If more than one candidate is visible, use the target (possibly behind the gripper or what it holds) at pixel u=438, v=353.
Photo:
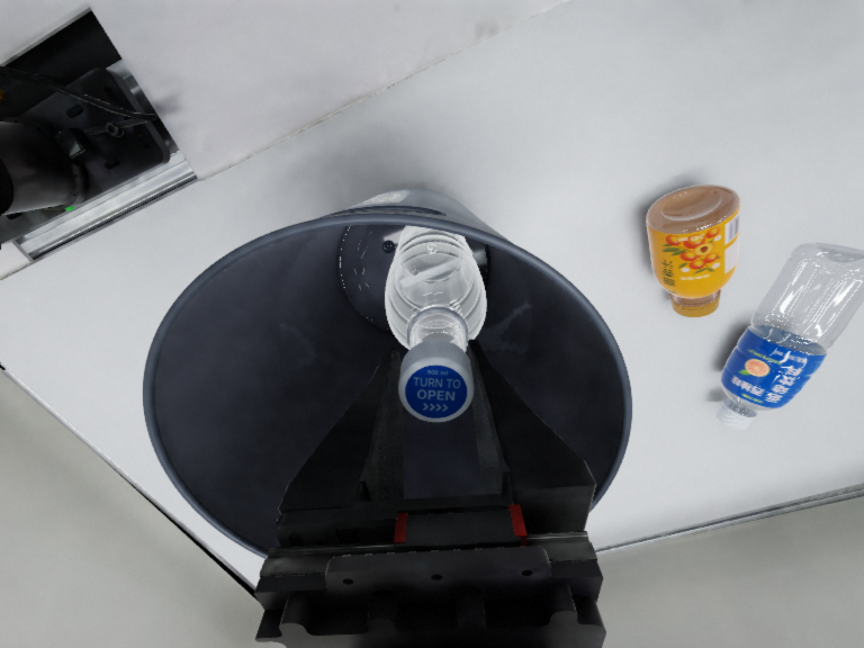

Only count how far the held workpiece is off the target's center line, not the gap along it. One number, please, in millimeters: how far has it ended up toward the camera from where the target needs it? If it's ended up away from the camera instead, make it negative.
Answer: -1.5 mm
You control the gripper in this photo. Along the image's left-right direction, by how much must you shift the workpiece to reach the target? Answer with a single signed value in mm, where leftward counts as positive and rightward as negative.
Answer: -1.4 mm
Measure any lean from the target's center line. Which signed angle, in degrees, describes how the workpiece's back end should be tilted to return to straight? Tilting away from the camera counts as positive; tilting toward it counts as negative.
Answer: +5°
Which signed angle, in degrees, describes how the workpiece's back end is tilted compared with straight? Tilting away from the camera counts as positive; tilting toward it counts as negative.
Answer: -5°
